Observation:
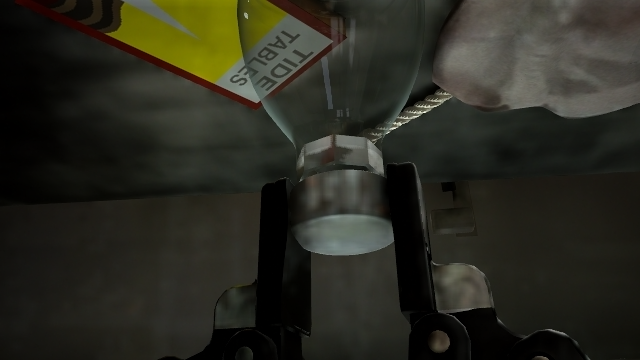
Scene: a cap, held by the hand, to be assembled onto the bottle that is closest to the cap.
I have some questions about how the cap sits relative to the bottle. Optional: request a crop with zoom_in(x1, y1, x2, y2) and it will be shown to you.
zoom_in(250, 140, 420, 310)
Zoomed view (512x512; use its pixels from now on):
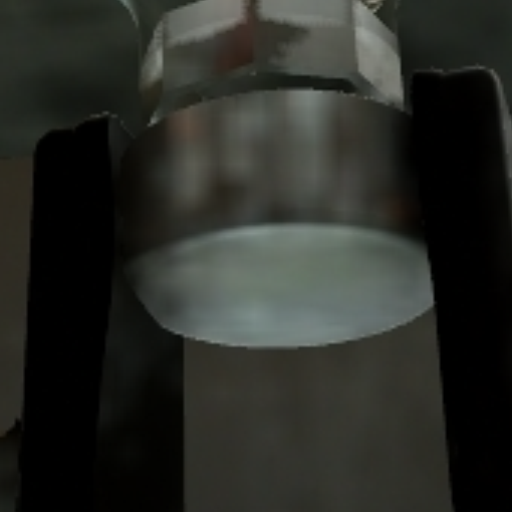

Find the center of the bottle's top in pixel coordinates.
(271, 127)

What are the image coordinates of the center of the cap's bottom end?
(281, 170)

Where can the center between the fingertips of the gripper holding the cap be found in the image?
(280, 142)

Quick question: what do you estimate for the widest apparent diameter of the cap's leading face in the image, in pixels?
327 px

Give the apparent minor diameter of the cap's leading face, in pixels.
151 px

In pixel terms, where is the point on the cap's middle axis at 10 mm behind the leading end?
(286, 271)

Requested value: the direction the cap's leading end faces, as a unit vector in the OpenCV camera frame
[-0.02, -0.87, 0.49]

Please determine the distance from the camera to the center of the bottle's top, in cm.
14.4 cm

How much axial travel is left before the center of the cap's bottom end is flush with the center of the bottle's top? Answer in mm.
5.8 mm

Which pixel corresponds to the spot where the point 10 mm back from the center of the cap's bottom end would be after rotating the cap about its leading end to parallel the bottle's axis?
(286, 273)

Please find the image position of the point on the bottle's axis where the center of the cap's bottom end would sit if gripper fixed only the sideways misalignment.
(274, 183)

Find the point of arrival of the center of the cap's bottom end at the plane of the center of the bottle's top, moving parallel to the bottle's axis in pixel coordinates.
(278, 113)

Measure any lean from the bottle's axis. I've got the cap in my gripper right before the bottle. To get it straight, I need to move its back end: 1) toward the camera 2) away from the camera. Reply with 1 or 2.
2

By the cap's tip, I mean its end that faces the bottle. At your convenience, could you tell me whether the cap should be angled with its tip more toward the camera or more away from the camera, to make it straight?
Toward

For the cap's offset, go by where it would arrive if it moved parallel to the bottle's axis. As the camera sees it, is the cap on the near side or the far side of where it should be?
the near side

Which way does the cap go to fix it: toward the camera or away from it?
Away from the camera, 2.8 mm.
